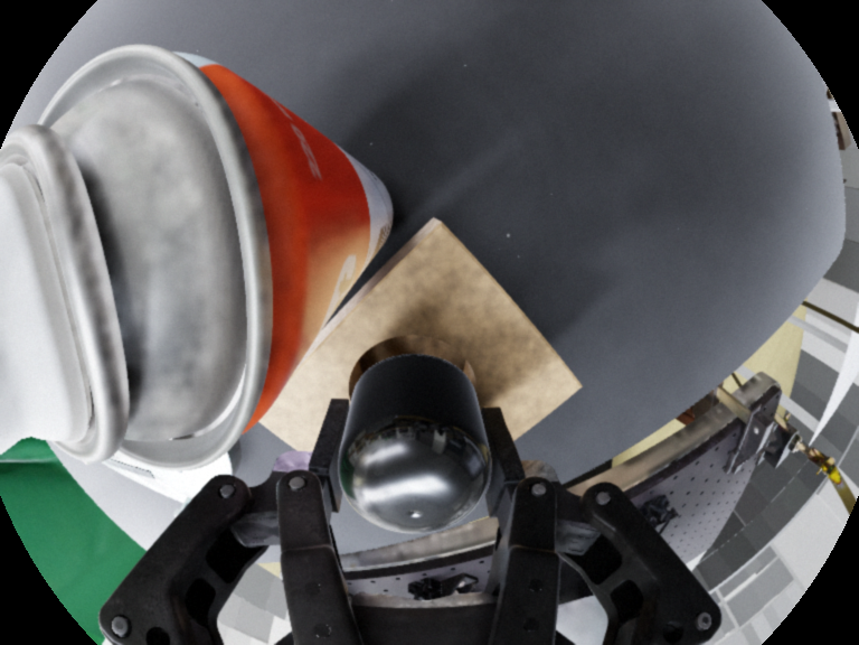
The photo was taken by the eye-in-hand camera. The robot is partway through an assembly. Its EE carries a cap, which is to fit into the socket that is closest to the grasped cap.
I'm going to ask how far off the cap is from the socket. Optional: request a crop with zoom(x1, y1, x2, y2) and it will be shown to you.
zoom(270, 250, 580, 560)
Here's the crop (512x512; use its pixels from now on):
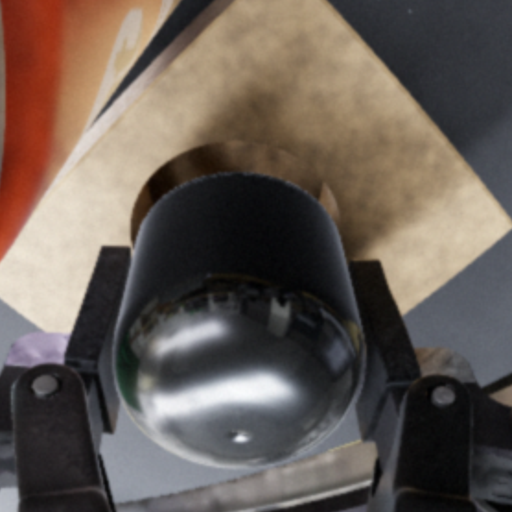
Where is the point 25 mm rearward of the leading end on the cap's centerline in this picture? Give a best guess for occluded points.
(238,332)
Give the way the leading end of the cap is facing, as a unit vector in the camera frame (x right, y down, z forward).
[-0.04, -0.38, 0.92]
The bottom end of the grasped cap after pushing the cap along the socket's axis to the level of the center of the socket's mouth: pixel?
(238,251)
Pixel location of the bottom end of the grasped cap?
(238,263)
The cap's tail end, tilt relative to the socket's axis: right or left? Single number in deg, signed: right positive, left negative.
-1
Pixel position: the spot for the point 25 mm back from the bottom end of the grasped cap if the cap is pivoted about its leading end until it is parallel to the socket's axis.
(239,330)
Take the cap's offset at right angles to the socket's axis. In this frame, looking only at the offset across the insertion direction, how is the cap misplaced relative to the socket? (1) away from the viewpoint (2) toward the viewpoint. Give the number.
1
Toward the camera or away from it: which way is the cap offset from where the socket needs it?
Away
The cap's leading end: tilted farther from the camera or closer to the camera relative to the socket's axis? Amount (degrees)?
1 deg closer
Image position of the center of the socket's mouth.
(235,238)
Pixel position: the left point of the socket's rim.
(130,238)
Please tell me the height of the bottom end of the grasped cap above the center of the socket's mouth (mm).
5.3
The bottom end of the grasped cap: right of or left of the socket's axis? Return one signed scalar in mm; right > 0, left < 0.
0.7
